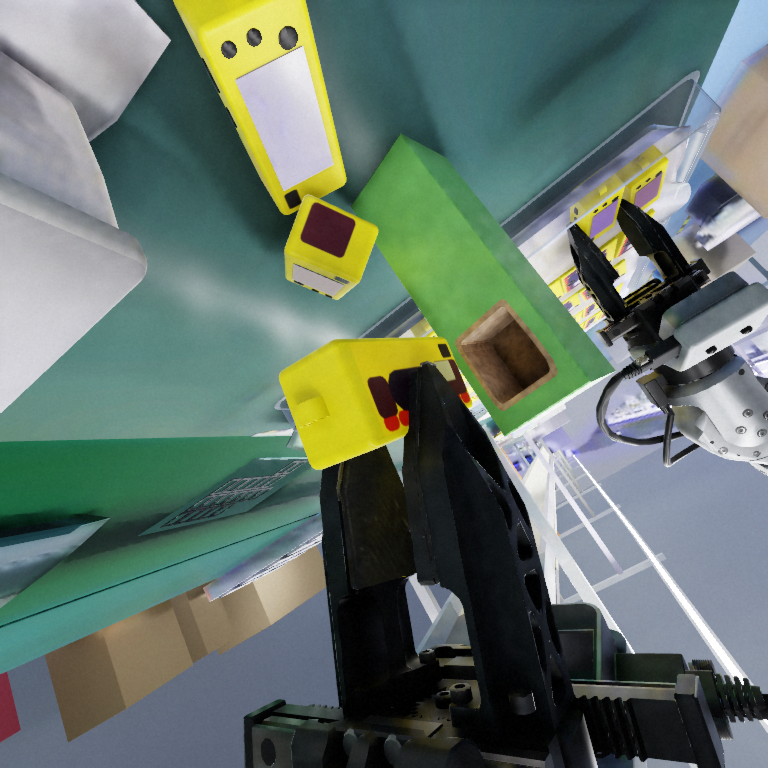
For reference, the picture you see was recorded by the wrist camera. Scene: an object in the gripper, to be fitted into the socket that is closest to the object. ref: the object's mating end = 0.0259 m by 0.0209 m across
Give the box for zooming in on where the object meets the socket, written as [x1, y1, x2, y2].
[230, 140, 640, 550]
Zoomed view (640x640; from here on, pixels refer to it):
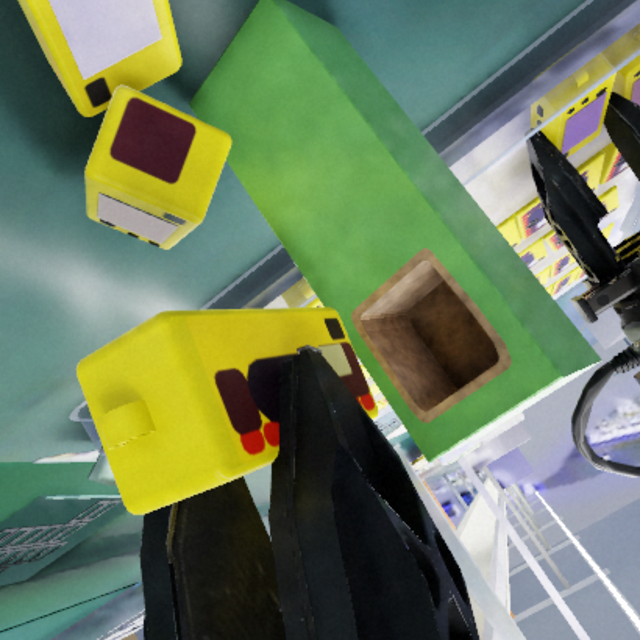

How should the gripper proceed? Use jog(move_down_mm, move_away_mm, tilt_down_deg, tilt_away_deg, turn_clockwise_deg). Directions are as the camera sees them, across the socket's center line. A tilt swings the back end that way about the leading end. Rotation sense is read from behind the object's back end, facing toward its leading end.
jog(-4.4, -16.0, 0, 8, -13)

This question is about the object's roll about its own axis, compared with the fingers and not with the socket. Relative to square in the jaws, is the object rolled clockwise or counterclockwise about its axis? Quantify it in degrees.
2.6° counterclockwise

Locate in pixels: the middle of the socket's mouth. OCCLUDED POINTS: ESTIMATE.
(425, 336)

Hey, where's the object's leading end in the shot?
(321, 377)

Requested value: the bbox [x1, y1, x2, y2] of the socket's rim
[356, 255, 505, 415]

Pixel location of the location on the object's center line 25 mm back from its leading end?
(265, 390)

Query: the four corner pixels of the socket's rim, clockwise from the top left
(356, 318), (428, 255), (505, 357), (422, 415)

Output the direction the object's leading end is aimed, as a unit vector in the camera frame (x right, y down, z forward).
[0.53, -0.10, 0.84]

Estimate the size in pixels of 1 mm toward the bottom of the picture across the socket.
4.3

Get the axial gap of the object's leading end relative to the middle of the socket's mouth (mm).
21.3

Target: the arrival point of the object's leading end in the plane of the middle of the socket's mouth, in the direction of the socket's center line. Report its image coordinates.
(369, 366)

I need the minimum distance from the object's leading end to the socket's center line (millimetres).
16.5
